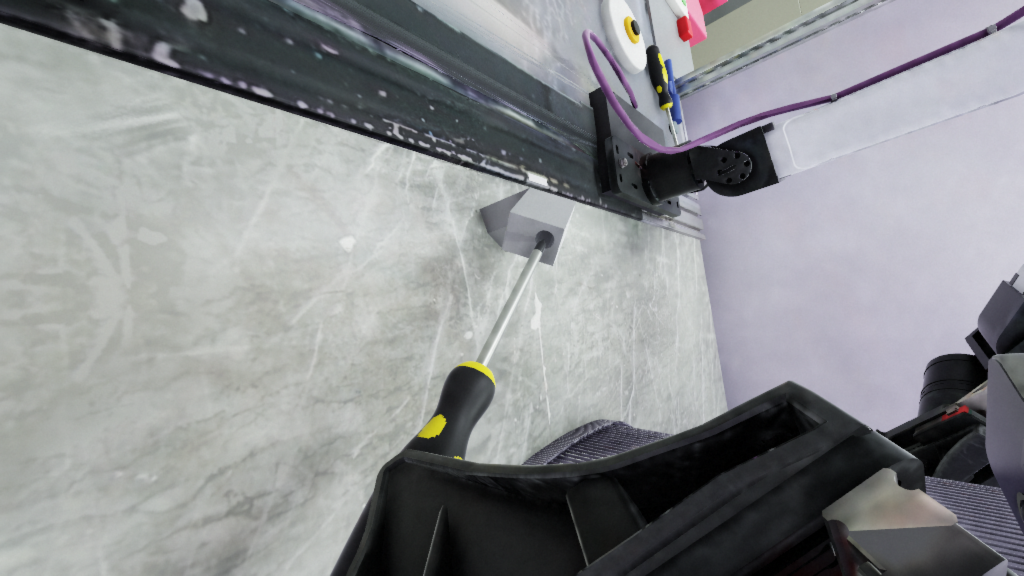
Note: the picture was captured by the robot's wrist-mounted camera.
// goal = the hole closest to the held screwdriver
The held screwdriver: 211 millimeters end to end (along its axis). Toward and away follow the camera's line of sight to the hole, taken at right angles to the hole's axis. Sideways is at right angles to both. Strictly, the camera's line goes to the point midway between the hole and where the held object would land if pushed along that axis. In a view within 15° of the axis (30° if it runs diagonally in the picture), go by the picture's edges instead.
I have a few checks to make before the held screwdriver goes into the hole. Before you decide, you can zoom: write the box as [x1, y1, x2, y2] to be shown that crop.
[500, 200, 600, 300]
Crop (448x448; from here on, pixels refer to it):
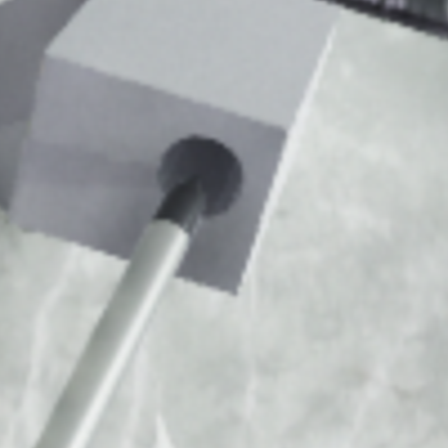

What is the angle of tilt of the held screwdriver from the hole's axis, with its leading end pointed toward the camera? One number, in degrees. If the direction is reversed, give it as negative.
15
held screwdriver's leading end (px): (196, 177)
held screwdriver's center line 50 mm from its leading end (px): (76, 421)
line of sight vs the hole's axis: 24°
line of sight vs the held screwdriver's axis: 39°
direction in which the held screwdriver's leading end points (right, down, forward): [0.33, -0.65, 0.68]
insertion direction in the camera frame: [0.26, -0.47, 0.85]
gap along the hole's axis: 0.8 mm
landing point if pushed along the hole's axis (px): (197, 175)
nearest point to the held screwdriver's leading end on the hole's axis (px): (199, 179)
